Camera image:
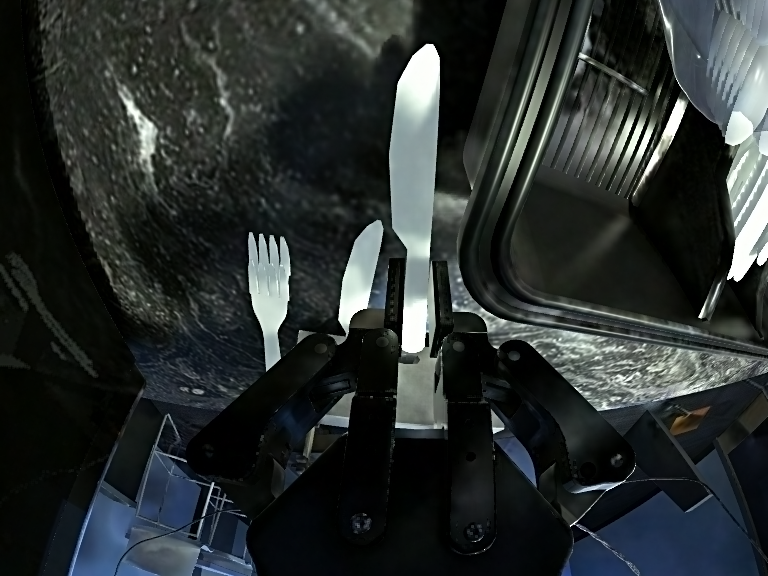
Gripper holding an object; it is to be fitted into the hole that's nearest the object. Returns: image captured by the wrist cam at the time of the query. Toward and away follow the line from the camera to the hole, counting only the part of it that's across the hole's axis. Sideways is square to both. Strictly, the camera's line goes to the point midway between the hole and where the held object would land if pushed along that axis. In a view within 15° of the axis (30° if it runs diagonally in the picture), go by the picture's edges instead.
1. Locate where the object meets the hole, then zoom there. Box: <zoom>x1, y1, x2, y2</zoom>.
<zoom>360, 280, 460, 380</zoom>
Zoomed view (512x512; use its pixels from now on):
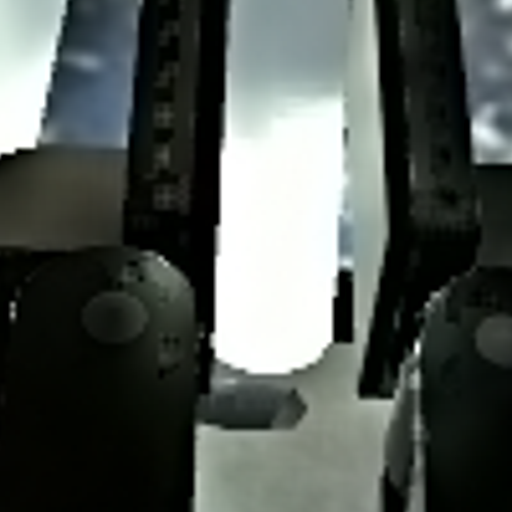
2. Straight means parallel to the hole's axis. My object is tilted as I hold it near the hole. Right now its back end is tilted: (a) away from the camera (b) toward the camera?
a
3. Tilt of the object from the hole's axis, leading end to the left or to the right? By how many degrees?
Right, 16°
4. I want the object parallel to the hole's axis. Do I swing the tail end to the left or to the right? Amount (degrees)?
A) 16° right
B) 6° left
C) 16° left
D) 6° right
A
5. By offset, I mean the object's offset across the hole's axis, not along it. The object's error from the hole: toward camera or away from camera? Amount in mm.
Away from camera, 1 mm.
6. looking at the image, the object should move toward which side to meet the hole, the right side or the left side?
the left side
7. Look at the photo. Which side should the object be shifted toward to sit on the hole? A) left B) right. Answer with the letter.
A
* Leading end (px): [268, 368]
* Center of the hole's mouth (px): [232, 405]
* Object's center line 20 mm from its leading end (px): [272, 246]
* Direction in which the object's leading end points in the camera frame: [0.04, 0.73, 0.68]
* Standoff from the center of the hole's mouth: 11 mm
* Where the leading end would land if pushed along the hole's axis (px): [247, 404]
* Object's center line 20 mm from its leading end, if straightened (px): [313, 289]
